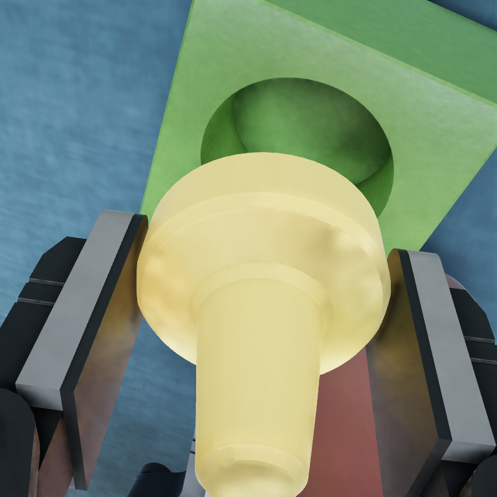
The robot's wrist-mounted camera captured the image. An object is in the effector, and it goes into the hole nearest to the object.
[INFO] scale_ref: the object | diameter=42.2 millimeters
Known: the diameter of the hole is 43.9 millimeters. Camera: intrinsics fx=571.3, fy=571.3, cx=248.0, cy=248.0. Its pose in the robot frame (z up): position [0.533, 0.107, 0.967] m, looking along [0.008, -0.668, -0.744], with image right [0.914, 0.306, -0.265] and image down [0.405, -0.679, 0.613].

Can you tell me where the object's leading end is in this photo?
[264, 251]
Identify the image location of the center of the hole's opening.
[294, 172]
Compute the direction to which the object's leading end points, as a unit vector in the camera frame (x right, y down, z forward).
[0.07, -0.65, 0.76]
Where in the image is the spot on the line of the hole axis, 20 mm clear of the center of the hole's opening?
[273, 224]
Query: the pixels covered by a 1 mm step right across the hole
4.5
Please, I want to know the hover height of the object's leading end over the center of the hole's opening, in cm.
3.05 cm
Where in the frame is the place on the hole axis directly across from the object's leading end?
[259, 258]
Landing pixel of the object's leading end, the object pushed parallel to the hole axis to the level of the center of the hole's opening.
[298, 166]
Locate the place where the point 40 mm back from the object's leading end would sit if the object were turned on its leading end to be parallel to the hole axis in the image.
[188, 443]
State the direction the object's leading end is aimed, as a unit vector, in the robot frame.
[-0.19, -0.05, -0.98]
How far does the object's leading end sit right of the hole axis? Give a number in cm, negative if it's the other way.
0.03
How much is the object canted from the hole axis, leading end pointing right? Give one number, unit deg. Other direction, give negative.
-11
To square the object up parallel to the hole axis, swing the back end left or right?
Left
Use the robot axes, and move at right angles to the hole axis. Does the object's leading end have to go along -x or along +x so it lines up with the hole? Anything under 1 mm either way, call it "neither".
neither
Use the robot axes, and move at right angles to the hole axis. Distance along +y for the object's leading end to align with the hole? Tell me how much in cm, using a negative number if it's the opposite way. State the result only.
-0.19
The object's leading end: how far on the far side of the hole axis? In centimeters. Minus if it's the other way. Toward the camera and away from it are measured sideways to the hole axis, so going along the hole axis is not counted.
-0.19
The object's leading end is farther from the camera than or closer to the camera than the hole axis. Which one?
Closer
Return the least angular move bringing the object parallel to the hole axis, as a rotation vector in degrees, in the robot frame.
[3, -11, 0]
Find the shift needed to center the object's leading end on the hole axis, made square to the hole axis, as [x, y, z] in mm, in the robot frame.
[-0.2, -1.9, 0.0]
